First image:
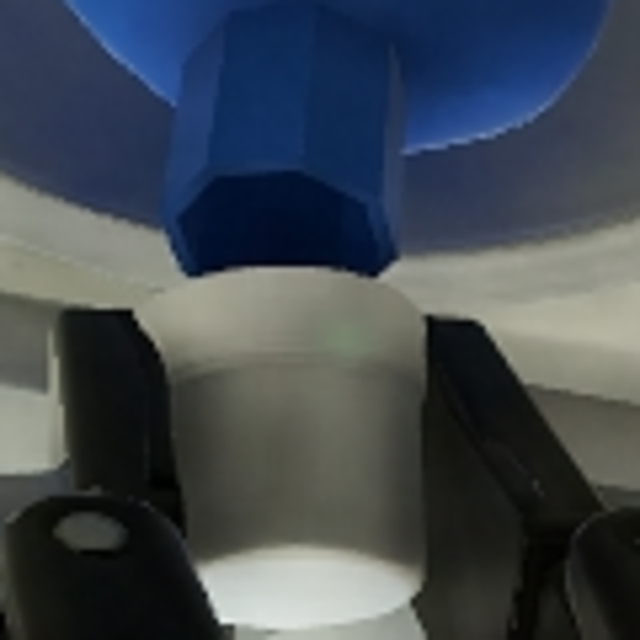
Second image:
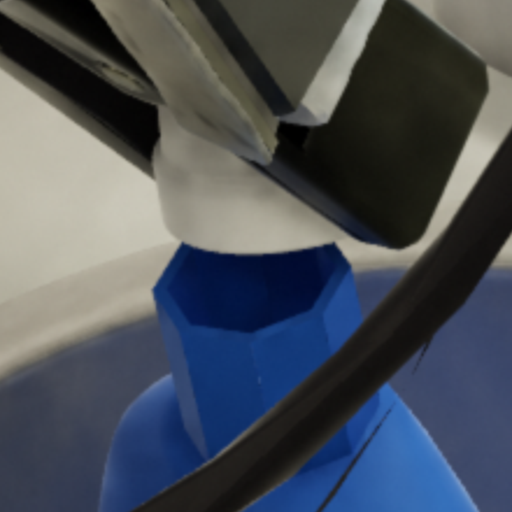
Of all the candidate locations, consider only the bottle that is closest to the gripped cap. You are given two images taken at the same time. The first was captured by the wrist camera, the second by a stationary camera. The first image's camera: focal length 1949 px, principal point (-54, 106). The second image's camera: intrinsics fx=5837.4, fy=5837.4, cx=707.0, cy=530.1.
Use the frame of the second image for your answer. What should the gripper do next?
Swing the gripped cap's back end 4 deg left and 15 deg closer to the camera, pivoting on its leading end. Shift the gripped cap 5.2 mm left and 5.5 mm closer to the camera. Then push it straight on.
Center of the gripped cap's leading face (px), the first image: (272, 329)
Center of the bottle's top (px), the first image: (276, 237)
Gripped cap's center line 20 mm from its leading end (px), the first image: (287, 557)
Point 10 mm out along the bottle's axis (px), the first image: (266, 331)
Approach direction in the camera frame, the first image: [0.20, -0.71, 0.68]
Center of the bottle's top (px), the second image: (251, 277)
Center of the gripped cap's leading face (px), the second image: (287, 203)
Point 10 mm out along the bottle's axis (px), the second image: (233, 201)
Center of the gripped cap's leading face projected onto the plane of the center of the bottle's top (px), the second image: (293, 233)
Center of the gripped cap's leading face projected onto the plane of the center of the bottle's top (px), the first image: (276, 294)

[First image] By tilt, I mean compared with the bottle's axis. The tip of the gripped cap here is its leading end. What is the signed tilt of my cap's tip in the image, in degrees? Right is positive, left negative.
-9°

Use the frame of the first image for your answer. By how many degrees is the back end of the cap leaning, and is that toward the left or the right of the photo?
9°, toward the right.
